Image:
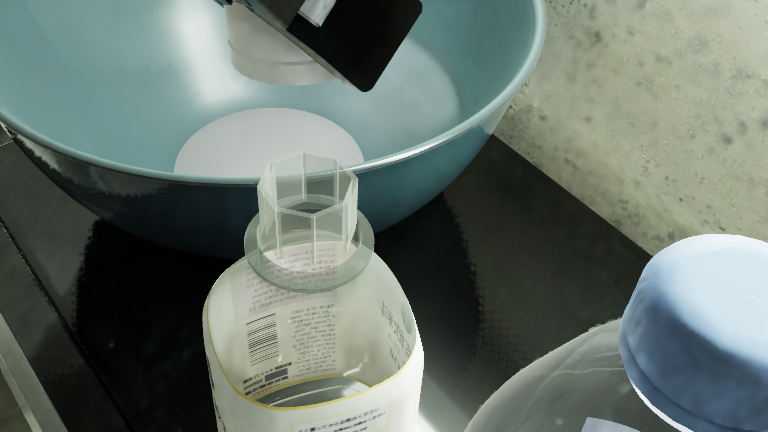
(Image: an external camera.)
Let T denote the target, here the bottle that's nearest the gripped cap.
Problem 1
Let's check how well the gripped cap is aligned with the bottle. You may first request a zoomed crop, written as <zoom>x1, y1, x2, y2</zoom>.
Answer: <zoom>60, 0, 420, 360</zoom>
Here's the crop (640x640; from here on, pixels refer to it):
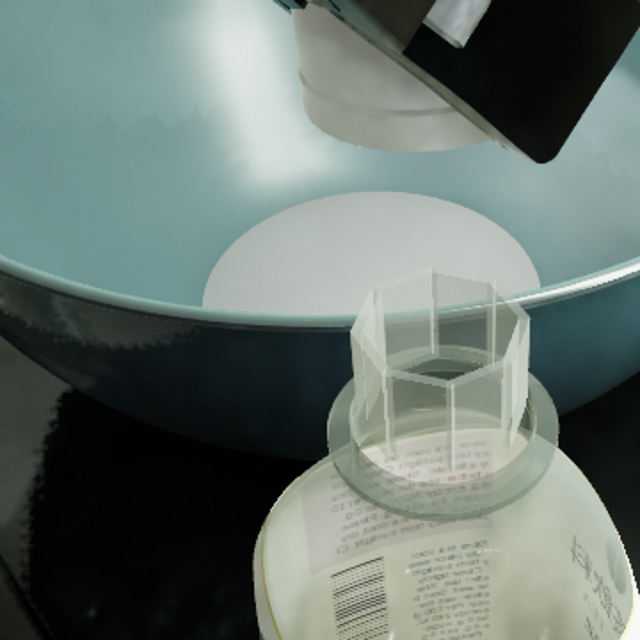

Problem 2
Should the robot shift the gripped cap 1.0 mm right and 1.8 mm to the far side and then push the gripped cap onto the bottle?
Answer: No. That move goes the wrong way. Tilt the gripped cap's upper end 4° right and 8° to the near side, pivoting on its bottom. Shift the gripped cap 1.0 mm right and 1.8 mm to the near side. Then push it straight on.

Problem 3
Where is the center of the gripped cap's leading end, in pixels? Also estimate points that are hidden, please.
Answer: (428,92)

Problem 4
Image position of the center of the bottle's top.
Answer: (440,324)

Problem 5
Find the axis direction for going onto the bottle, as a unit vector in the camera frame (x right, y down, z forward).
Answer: [-0.06, 0.70, 0.71]

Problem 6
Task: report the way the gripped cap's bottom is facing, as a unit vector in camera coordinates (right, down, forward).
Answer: [0.03, 0.79, 0.61]

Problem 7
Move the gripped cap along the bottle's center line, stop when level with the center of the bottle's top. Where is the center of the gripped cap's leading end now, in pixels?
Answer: (432,315)
